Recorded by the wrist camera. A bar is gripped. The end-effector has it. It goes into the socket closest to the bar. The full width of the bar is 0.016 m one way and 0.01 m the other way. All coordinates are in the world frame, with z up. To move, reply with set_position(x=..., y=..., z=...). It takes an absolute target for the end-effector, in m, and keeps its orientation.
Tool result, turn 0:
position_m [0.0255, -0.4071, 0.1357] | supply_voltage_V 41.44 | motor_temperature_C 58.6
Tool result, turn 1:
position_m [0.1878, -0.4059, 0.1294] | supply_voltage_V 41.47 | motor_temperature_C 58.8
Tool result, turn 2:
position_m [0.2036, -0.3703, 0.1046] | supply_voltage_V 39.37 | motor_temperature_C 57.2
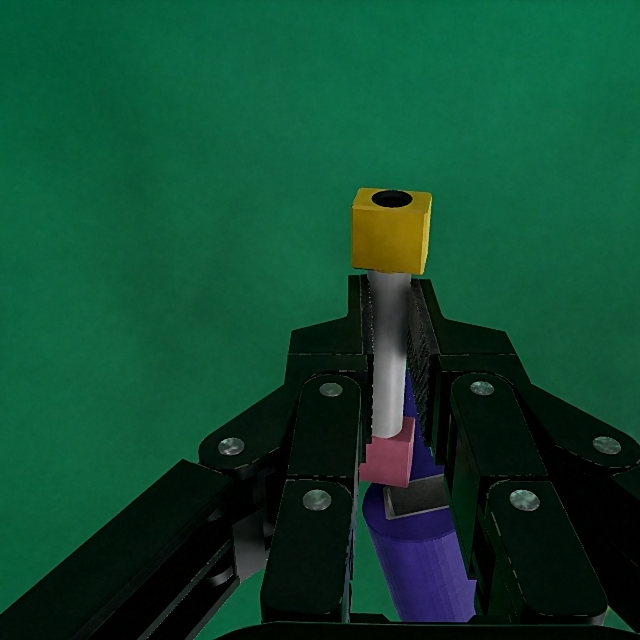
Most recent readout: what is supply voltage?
39.37 V

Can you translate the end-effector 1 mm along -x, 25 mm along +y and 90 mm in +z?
set_position(x=0.2026, y=-0.3453, z=0.1946)
